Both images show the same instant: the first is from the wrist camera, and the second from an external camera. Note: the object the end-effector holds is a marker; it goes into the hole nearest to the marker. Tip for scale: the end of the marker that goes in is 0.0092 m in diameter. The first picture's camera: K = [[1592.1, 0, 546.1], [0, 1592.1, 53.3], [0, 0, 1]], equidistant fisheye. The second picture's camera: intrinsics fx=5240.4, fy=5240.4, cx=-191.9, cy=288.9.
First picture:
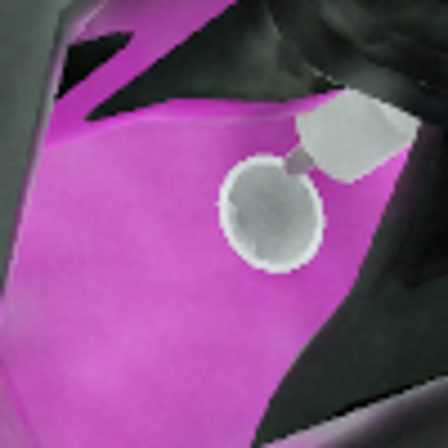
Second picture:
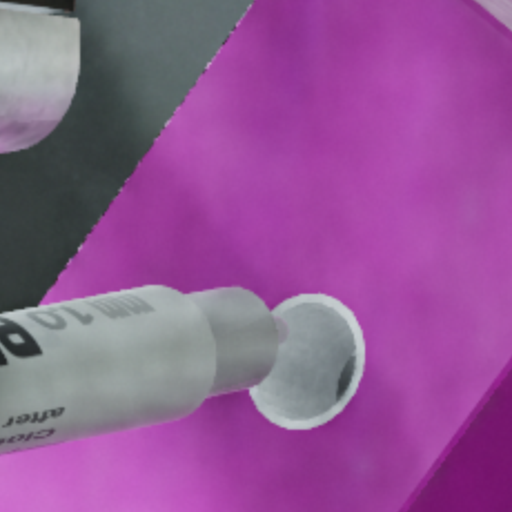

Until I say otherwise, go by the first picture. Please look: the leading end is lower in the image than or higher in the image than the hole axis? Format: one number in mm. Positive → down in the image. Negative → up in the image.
-3.3

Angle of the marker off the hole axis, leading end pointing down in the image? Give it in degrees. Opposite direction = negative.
6

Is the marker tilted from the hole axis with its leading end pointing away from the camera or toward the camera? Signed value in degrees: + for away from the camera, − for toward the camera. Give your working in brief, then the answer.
If it were straight, the marker would be seen about 33° from end-on
It's seen about 51° from end-on
Its back end leans 51 - 33 = 18° away from the camera, so its leading end points toward the camera
Answer: -18

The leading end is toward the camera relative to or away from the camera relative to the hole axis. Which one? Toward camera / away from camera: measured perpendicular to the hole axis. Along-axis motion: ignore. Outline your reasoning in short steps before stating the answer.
The first picture: leading end at (287, 170), hole at (272, 213)
The second picture: leading end at (282, 329), hole at (305, 361)
Let g be the gap along the axis, d the offset away from the first picture's camera, and s the offset downward in the first picture
s ≈ -3.3 mm
In the first picture it looks 3.2 mm out along the axis: 0.53 g + 0.85 d + 0.02 s = 3.2
In the second picture it looks -2.0 mm across the axis (down is positive): 0.97 d - 0.26 s = -2.0
Solving: g = 10.9 mm, d = -2.9 mm
Answer: Toward

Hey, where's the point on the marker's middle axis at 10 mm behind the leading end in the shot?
(353, 125)

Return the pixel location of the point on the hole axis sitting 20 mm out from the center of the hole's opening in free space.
(371, 166)

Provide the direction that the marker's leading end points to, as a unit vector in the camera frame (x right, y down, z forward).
[-0.73, 0.48, 0.48]

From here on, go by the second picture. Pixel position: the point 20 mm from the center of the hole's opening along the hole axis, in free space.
(186, 318)

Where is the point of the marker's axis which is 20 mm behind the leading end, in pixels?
(146, 355)

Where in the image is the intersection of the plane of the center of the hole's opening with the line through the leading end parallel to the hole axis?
(346, 352)

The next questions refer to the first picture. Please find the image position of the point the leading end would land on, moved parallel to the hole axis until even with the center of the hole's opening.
(237, 195)

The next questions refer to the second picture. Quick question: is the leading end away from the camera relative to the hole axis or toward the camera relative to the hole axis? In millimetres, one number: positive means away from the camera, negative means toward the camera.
-4.0
